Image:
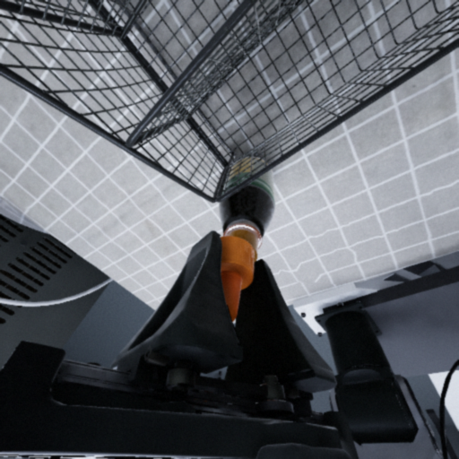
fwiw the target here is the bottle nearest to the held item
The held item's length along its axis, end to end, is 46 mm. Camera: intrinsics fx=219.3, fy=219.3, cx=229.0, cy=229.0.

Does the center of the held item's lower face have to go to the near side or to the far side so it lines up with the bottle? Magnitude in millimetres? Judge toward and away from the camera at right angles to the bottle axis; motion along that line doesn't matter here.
12.5 mm to the far side
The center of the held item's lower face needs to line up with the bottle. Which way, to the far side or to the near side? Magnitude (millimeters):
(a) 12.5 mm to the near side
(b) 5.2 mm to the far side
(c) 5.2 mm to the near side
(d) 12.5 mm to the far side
d
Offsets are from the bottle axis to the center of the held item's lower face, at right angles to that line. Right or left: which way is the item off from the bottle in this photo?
It's off to the left.
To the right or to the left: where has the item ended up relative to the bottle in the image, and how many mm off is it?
To the left, 7.2 mm
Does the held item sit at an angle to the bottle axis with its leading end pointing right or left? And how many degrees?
4 degrees left
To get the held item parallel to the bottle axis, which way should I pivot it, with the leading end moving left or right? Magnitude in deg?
4 degrees right
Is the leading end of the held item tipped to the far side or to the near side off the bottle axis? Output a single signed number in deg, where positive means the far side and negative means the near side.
-6
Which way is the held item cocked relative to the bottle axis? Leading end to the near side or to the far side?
near side
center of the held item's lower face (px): (230, 253)
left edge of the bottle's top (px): (223, 253)
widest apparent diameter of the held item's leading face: 49 px
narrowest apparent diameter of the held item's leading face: 33 px
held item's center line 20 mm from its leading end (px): (228, 278)
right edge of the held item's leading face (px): (254, 255)
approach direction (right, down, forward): [0.13, -0.58, 0.80]
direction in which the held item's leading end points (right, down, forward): [0.06, -0.67, 0.74]
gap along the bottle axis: 12.5 mm
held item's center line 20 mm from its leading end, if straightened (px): (225, 276)
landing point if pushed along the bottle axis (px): (232, 241)
